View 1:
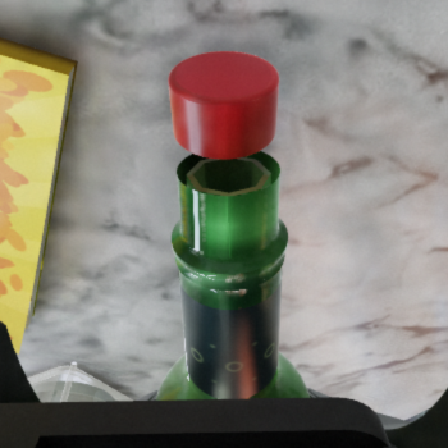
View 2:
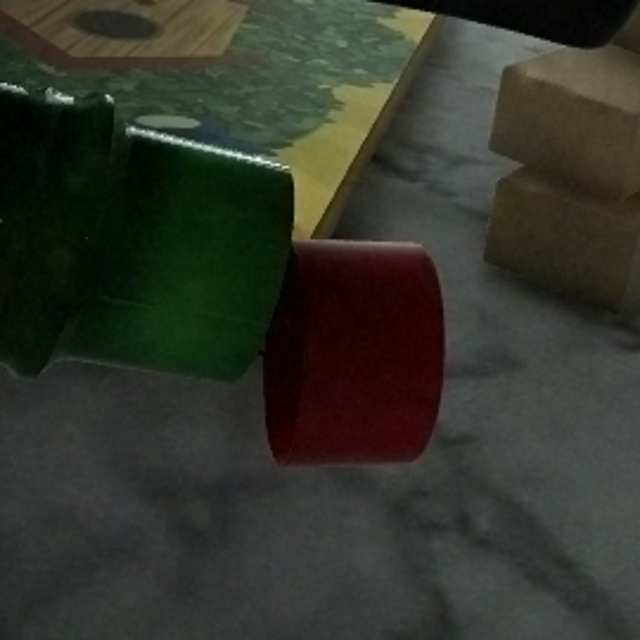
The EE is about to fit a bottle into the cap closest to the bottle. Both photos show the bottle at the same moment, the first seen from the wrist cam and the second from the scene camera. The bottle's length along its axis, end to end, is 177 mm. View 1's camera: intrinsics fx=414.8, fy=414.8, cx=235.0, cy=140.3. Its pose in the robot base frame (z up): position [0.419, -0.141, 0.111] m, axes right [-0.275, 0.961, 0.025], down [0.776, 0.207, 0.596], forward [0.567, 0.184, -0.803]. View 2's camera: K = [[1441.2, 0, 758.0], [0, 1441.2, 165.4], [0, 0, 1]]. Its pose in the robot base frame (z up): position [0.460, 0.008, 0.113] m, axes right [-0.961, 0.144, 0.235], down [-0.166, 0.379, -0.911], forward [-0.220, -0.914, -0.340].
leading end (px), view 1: [228, 168]
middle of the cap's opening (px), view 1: [224, 127]
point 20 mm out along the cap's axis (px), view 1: [226, 191]
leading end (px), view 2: [253, 272]
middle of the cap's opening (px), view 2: [283, 352]
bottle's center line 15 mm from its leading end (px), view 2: [92, 239]
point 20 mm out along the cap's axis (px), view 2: [67, 353]
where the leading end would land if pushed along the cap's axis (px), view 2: [295, 272]
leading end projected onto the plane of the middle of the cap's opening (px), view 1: [228, 153]
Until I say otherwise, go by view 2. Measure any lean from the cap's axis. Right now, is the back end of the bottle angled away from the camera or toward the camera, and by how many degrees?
Toward the camera, 6 degrees
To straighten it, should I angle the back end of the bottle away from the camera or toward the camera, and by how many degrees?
Away from the camera, 6 degrees
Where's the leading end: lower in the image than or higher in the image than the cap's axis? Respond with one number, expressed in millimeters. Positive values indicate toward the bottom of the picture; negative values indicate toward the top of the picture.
-8.0
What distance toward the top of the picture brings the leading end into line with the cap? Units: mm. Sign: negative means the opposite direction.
-8.0
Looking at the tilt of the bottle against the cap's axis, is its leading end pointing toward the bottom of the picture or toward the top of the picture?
down
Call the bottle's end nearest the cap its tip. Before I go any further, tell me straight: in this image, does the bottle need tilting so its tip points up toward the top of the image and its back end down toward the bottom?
Yes
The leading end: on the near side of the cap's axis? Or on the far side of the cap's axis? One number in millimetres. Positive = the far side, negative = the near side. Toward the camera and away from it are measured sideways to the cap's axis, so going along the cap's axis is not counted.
-5.3
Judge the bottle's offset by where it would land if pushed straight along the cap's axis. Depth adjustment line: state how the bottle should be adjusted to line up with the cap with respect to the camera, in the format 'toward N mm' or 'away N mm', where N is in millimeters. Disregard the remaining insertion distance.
away 5.3 mm
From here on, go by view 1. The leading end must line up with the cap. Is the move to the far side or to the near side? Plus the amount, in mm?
9.6 mm to the far side
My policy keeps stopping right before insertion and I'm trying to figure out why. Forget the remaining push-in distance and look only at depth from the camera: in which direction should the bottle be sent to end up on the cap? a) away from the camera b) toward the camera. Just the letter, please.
a
